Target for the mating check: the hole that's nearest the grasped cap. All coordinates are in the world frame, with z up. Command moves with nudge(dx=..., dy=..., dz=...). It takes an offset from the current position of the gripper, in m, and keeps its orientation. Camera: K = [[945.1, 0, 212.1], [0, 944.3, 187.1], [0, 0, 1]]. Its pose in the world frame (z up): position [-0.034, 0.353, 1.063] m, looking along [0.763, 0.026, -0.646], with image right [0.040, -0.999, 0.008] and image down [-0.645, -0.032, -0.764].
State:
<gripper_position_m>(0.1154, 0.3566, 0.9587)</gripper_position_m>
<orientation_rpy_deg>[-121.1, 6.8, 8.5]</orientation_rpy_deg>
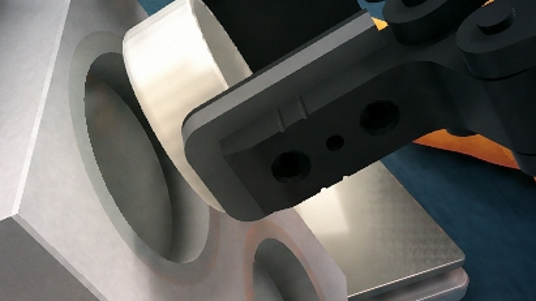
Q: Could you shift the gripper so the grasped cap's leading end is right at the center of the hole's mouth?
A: nudge(dx=-0.0018, dy=0.0047, dz=-0.0066)
